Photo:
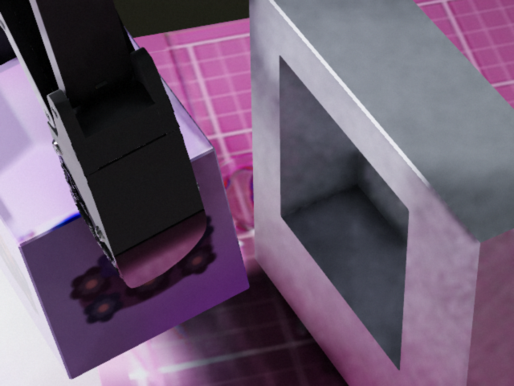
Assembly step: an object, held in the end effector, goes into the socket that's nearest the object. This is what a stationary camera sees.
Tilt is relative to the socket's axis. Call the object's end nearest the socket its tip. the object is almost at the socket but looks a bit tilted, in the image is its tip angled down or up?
its tip is angled up.

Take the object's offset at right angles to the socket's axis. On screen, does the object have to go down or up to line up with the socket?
Down

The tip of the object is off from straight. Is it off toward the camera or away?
toward

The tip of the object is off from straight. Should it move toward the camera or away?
away

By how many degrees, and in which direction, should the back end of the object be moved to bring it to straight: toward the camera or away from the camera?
6°, toward the camera

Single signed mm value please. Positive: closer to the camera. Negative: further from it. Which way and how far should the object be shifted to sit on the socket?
17

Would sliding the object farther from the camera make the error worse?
Yes
